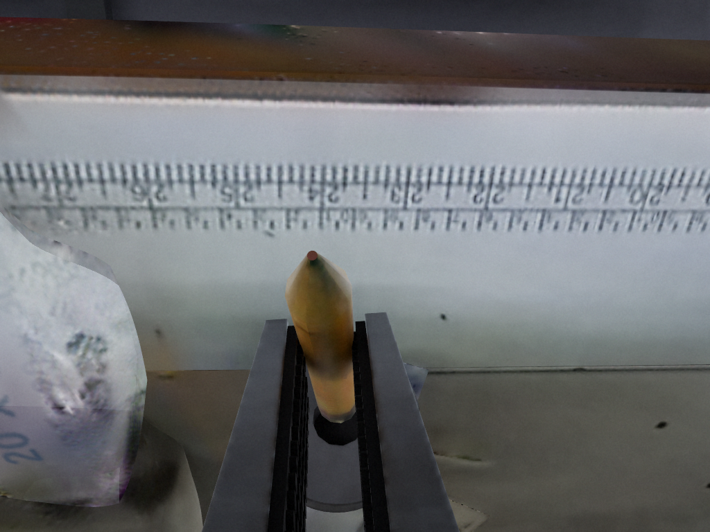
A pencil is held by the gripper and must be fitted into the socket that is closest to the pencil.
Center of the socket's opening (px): (338, 419)
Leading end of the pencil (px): (338, 403)
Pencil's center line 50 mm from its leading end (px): (331, 365)
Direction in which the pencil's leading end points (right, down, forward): [0.01, 0.35, 0.94]

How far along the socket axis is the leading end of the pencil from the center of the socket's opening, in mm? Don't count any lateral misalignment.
Unclear when looking along the axis: roughly 5 to 28 mm. A side view would help.
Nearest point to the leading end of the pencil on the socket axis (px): (339, 411)
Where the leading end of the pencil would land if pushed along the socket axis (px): (337, 411)

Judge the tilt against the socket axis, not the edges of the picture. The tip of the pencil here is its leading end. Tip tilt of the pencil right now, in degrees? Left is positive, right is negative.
-3°

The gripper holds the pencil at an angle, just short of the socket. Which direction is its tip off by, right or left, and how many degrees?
Right, 3 degrees

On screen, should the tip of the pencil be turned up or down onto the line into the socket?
down

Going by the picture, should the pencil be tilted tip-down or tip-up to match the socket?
tip-down

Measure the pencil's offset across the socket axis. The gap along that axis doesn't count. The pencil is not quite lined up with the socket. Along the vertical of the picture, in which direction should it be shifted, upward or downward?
Downward
